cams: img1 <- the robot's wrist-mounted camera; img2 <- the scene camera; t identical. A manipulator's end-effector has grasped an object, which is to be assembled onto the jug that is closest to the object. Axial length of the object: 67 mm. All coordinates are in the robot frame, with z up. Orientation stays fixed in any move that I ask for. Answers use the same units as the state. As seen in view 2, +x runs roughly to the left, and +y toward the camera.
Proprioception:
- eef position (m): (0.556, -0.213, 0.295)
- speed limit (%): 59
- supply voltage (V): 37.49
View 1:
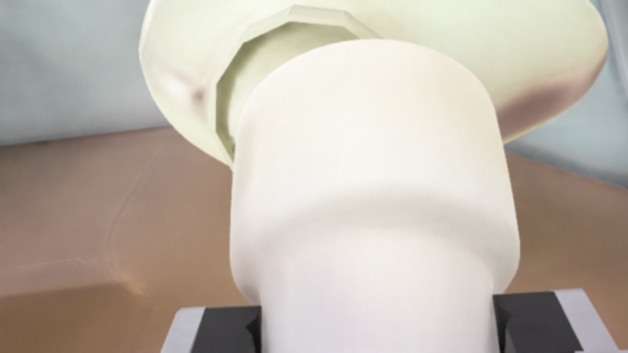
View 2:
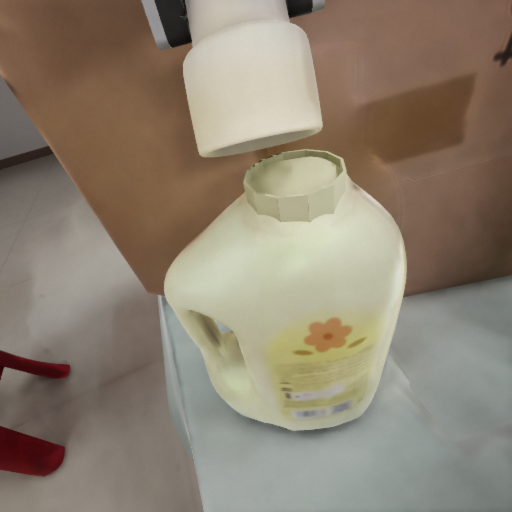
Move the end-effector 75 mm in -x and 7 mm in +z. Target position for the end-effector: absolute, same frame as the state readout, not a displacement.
(0.481, -0.213, 0.302)
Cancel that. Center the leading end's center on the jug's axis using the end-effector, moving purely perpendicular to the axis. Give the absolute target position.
(0.542, -0.215, 0.295)
